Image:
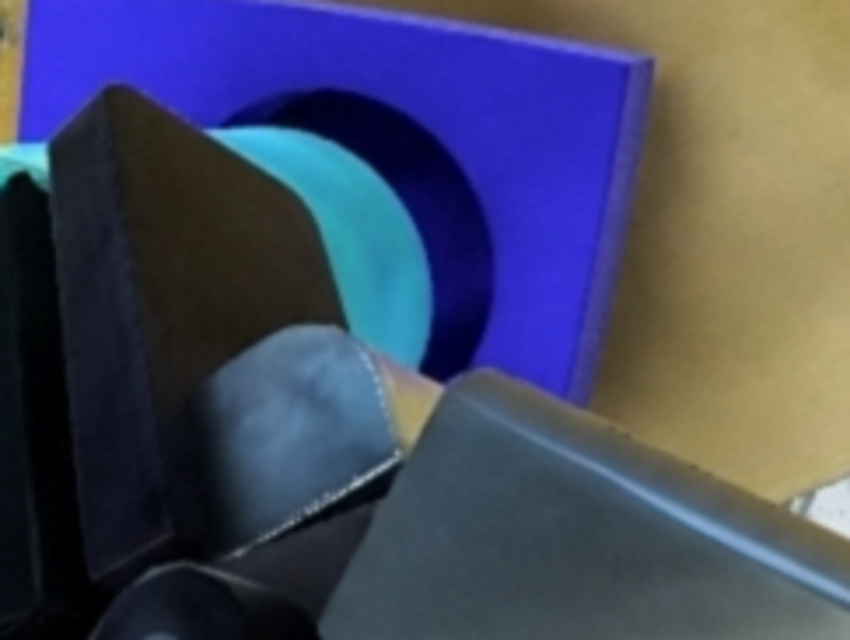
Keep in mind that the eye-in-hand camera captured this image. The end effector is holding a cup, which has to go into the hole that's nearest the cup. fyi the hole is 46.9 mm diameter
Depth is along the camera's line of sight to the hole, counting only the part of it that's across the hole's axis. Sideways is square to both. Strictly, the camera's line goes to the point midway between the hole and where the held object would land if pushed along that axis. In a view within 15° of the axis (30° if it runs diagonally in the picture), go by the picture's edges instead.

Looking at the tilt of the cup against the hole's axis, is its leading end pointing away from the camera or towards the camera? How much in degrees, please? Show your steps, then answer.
If it were straight, the cup would be seen about 27° from end-on
It's seen about 26° from end-on
Its tail end leans 27 - 26 = 1° towards the camera, so its leading end points away from the camera
Answer: away, 1 degree
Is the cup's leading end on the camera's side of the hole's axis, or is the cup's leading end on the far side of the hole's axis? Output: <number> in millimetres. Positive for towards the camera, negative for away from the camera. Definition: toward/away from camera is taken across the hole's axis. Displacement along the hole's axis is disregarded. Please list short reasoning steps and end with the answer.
Leading end at (277, 291), hole at (321, 266)
Gap along the axis ≈ 7.5 mm
Pushed straight in, it lands at (299, 279)
Its miss has a component of 25.4 px away from the camera
Scale that way ≈ 6.85 px/mm
Offset = 25.4 / 6.85 = 3.7 mm
Answer: -3.7
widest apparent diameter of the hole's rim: 353 px
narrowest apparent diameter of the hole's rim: 319 px
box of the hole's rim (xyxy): [167, 89, 493, 436]
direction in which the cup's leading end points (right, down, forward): [0.49, -0.23, 0.84]
